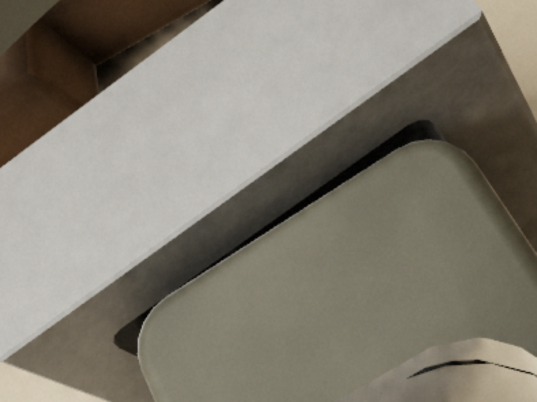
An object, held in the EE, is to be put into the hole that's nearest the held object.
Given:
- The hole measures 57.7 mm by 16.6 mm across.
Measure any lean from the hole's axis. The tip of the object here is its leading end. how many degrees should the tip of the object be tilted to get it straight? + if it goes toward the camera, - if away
-5°
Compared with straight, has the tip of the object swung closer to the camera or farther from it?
closer
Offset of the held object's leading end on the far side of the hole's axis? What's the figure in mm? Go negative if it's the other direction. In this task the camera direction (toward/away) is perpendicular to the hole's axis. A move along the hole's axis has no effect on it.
-7
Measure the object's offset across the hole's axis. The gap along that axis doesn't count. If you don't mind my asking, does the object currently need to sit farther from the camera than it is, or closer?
farther
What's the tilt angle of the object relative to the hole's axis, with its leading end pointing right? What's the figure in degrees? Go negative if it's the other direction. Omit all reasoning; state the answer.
0
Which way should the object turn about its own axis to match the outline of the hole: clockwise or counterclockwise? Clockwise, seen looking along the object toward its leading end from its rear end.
Counterclockwise
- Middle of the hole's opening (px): x=286, y=250
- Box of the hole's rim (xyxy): [113, 124, 453, 363]
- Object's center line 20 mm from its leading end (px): x=354, y=348
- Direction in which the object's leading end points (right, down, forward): [-0.46, -0.79, 0.41]
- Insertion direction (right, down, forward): [-0.44, -0.75, 0.49]
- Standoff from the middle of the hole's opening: 2 mm
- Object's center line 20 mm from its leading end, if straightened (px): x=351, y=343
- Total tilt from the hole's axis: 5°
